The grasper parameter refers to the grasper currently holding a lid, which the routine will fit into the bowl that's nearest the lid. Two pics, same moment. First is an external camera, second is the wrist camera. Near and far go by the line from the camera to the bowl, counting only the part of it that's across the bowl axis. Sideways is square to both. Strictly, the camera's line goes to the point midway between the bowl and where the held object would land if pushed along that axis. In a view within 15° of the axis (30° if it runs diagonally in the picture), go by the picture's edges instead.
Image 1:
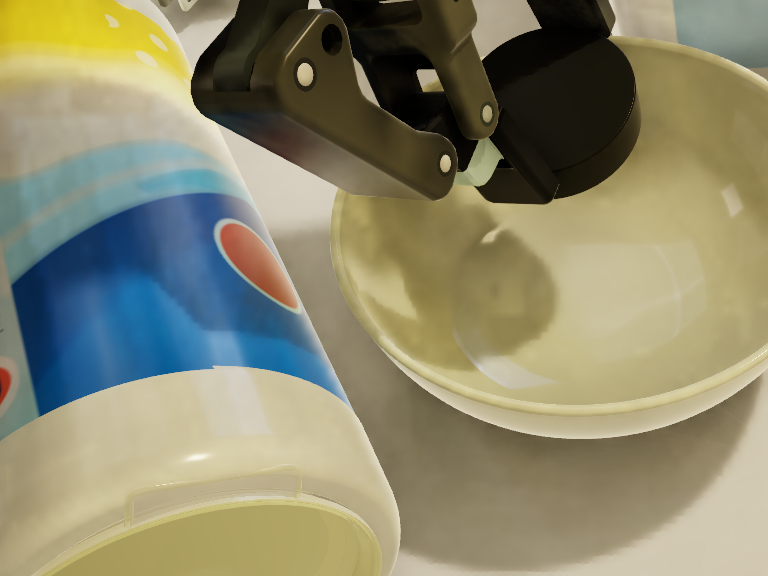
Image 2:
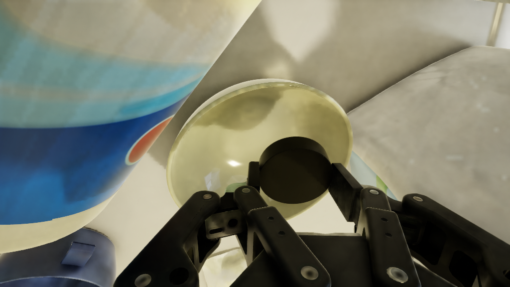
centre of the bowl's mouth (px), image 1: (575,198)
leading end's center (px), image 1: (554,126)
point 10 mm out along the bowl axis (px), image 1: (573,172)
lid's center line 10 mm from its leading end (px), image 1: (547,106)
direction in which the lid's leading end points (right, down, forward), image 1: [0.32, 0.43, 0.84]
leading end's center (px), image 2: (293,165)
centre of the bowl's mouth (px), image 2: (265,172)
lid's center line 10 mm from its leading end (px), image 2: (294,174)
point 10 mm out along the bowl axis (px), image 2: (269,182)
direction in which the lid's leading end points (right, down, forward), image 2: [0.00, -0.57, 0.82]
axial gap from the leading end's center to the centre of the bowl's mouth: 8.8 mm
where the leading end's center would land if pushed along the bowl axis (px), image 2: (288,157)
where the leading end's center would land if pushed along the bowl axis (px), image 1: (556,148)
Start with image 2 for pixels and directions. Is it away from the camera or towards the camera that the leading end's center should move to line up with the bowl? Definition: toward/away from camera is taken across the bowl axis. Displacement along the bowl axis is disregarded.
away
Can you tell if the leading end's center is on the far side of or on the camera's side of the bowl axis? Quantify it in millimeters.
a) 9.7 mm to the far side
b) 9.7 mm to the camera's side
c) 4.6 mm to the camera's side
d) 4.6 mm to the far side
c
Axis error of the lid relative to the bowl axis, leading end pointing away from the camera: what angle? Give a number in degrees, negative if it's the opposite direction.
7
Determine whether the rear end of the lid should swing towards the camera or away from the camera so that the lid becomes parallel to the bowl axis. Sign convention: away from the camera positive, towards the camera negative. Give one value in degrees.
7
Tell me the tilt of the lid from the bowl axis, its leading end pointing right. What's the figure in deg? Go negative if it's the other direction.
12
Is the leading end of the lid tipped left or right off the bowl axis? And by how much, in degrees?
right, 12 deg
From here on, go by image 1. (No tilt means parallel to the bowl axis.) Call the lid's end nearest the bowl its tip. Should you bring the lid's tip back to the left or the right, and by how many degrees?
The left, 7°
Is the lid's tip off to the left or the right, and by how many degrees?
The right, 7°
